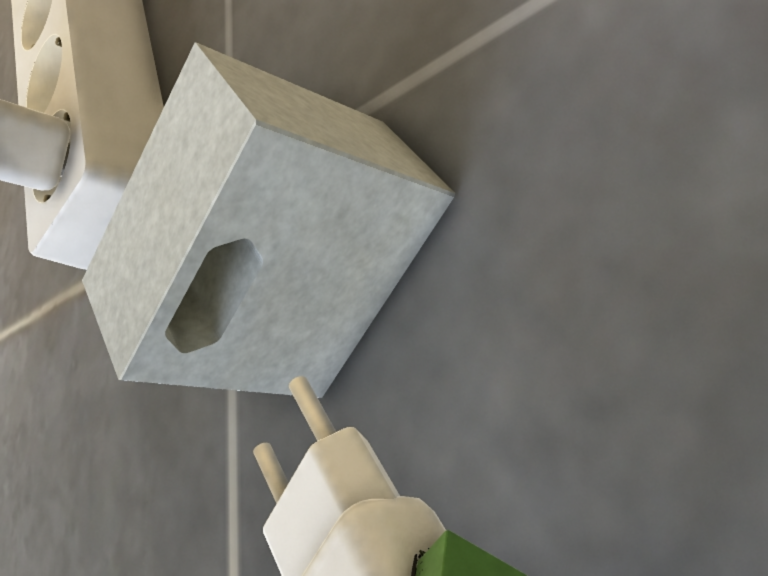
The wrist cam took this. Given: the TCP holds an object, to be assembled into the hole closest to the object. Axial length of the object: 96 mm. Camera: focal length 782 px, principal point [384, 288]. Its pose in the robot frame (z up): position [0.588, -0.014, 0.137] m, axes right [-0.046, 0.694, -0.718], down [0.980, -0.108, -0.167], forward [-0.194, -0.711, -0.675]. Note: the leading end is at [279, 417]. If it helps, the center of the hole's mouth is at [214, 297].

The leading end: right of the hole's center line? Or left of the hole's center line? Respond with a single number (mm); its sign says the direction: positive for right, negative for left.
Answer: 0.2
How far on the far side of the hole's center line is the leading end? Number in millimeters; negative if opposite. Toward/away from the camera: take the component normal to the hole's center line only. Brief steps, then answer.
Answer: Leading end at [279, 417], hole at [214, 297]
Gap along the axis ≈ 33.0 mm
Pushed straight in, it lands at [223, 313]
Its miss has a component of 18.3 px away from the camera
Scale that way ≈ 3.22 px/mm
Offset = 18.3 / 3.22 = 5.7 mm
Final answer: 5.7
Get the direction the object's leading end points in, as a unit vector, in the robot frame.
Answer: [-0.71, -0.71, -0.01]
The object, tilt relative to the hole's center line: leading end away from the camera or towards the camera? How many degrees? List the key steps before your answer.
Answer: Leading end at [279, 417]
30 mm back along its center line: [342, 541]
If it were straight, that would be at [345, 539]
The difference has a component of 0.4 px away from the camera
At about 2.69 px/mm, that's 0.4 / 2.69 = 0.1 mm
Its back end leans asin(0.1 / 30) = 0° that way
Final answer: 0°
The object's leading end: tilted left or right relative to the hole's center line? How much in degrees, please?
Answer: 1° right
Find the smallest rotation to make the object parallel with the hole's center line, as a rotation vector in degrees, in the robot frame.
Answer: [0, 0, 1]
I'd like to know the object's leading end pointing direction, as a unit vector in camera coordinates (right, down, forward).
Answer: [-0.45, -0.61, 0.65]
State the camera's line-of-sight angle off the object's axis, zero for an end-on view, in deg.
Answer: 54
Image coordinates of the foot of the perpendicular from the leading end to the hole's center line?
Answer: [270, 401]
